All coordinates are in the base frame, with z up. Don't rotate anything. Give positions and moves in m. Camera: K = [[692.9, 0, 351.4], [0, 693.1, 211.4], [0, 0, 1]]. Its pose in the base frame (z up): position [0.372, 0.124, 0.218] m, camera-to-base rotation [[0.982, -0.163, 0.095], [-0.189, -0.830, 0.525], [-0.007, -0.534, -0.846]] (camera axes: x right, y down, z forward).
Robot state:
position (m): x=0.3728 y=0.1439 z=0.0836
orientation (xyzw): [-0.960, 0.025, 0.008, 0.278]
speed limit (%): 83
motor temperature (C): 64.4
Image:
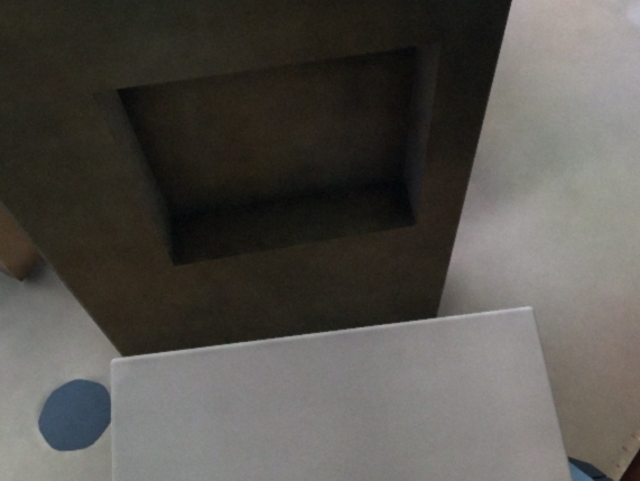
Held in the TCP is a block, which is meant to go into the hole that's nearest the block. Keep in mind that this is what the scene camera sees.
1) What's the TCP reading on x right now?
0.3728

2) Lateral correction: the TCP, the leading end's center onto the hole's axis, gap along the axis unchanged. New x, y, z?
x=0.3719 y=0.1439 z=0.0861

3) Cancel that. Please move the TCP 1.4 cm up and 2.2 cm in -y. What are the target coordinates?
x=0.3728 y=0.1219 z=0.0976
